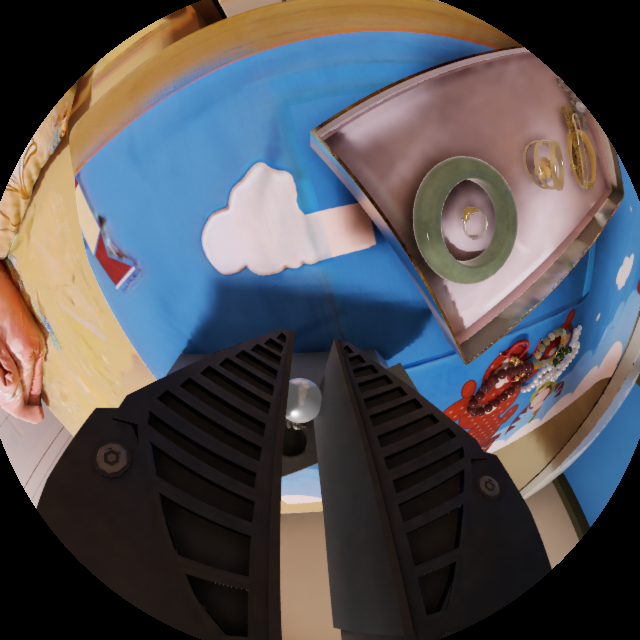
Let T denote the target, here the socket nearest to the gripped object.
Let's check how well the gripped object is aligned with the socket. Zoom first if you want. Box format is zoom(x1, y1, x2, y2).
zoom(230, 380, 360, 510)
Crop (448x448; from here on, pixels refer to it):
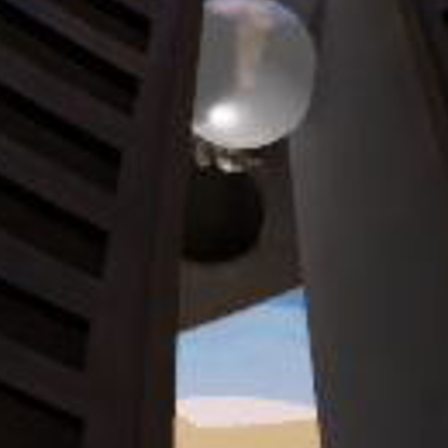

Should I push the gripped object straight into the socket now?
No. Tilt the gripped object's rear end 3° left and 20° down in the image, pivoting on its leading end. Then push it straight in.
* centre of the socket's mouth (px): [206, 197]
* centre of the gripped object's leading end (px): [220, 161]
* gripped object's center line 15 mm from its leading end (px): [241, 71]
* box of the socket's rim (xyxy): [137, 132, 275, 263]
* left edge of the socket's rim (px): [136, 191]
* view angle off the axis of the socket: 10°
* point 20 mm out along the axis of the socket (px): [214, 164]

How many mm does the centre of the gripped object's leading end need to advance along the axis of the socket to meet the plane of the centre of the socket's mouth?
Can't tell exactly from nearly end-on: about 21 to 33 mm. A look from the side would help.
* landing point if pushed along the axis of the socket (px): [209, 199]
